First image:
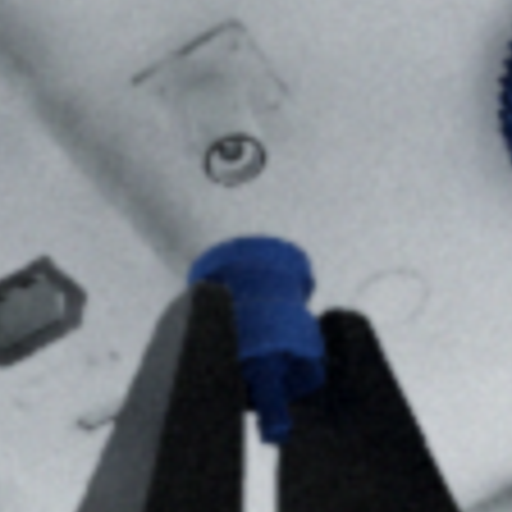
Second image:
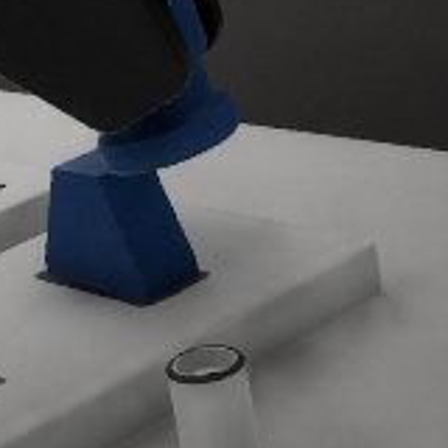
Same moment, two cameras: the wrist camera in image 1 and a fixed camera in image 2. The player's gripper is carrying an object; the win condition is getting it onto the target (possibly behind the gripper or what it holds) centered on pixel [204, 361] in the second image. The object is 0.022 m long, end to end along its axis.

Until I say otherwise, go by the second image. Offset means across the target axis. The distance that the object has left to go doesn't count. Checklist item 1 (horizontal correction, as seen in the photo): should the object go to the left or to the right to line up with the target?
Left
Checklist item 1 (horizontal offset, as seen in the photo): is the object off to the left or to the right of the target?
Right
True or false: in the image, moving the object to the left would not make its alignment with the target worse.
True
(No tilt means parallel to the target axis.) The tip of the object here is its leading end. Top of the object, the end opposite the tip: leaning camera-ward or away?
Away
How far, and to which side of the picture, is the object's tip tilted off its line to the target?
10° to the right
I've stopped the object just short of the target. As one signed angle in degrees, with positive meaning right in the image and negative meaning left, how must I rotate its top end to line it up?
10°
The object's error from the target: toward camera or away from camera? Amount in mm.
Away from camera, 3.3 mm.
